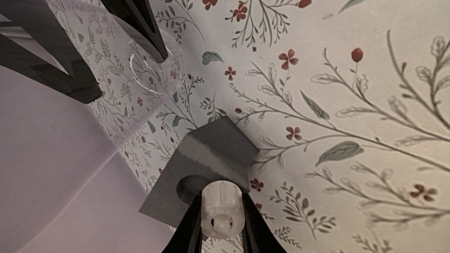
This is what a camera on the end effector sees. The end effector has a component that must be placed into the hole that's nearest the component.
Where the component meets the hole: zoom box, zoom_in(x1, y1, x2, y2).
zoom_in(150, 83, 320, 253)
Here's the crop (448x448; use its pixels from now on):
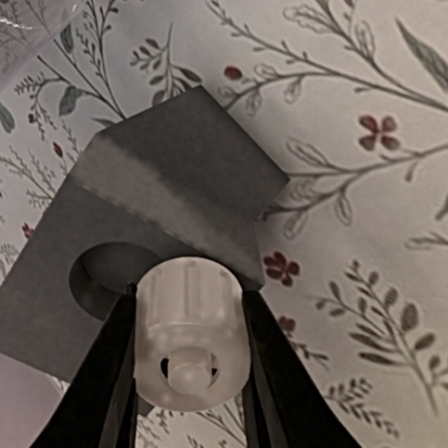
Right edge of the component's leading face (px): [241, 307]
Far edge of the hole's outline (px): [117, 324]
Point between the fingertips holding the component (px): [190, 316]
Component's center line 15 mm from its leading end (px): [189, 354]
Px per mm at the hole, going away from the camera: 2.9
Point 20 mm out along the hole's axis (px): [104, 351]
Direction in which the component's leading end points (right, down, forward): [-0.04, -0.32, 0.95]
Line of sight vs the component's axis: 44°
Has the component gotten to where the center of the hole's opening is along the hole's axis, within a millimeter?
No
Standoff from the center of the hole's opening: 6.1 mm
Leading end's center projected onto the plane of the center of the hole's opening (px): [189, 284]
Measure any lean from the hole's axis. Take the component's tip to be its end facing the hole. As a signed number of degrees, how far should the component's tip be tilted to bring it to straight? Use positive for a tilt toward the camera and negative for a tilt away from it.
+2°
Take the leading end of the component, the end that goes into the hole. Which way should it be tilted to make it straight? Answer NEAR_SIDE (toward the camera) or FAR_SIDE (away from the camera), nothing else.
NEAR_SIDE
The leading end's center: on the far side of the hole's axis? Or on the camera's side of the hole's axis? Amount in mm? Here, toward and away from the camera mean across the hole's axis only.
3.4 mm to the camera's side
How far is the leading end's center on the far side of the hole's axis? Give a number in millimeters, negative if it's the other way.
-3.4
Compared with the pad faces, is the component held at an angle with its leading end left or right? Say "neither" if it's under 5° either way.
neither
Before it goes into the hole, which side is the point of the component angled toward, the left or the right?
It's angled toward the left.
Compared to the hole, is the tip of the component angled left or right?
Left.
